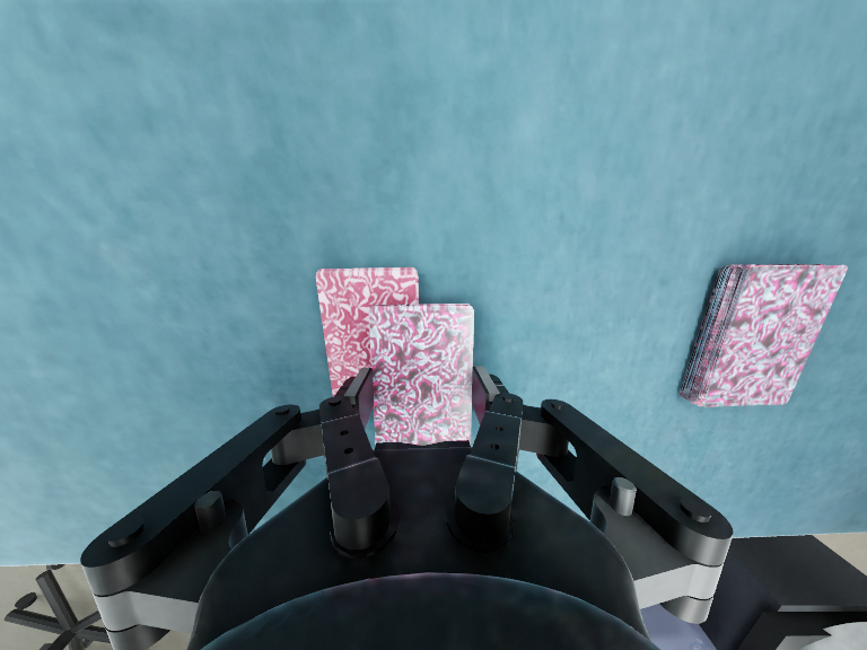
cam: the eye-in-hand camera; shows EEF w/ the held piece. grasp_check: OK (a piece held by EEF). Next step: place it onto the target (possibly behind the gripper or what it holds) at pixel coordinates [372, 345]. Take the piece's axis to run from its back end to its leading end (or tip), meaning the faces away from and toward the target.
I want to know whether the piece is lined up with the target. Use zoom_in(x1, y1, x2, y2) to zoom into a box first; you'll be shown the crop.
zoom_in(210, 100, 600, 490)
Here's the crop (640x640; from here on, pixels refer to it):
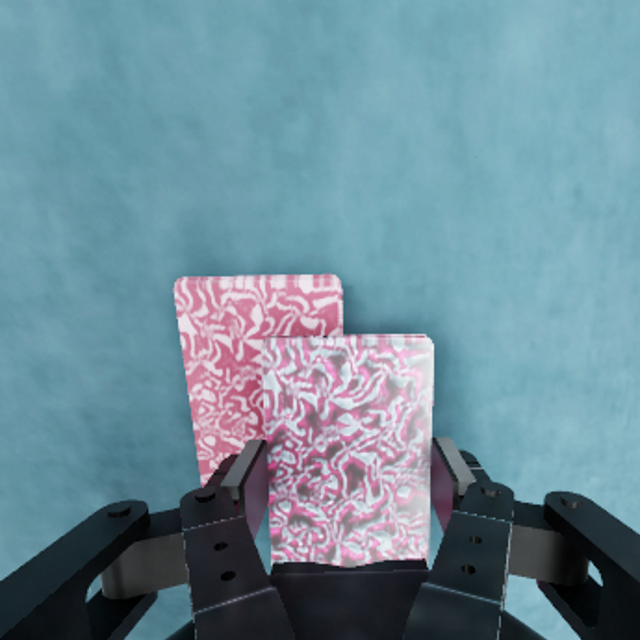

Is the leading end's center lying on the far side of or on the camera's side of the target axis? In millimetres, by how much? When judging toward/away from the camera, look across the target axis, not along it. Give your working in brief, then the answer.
Leading end at [349, 459], target at [267, 402]
Gap along the axis ≈ 12.9 mm
Pushed straight on, it lands at [349, 442]
Its miss has a component of 21.9 px away from the camera
Scale that way ≈ 2.4 px/mm
Offset = 21.9 / 2.4 = 9.1 mm
So: far side, 9.1 mm

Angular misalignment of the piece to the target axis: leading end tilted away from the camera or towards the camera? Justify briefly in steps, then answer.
If it were straight, the piece would be seen about 29° from end-on
It's seen about 22° from end-on
Its back end leans 29 - 22 = 7° towards the camera, so its leading end points away from the camera
So: away

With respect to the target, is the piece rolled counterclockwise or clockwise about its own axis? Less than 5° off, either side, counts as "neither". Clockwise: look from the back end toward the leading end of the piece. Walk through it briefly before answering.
Across its leading end, its midline runs from [268, 461] to [428, 457]
Matched to the target, that would run from [268, 461] to [428, 456]
So it's rolled about 0°
So: neither

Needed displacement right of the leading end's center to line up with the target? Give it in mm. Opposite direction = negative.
-33.9

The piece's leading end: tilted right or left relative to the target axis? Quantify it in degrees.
right, 2°
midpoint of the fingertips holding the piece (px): [350, 466]
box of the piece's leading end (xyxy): [261, 333, 430, 574]
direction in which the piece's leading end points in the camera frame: [-0.04, -0.17, 0.99]
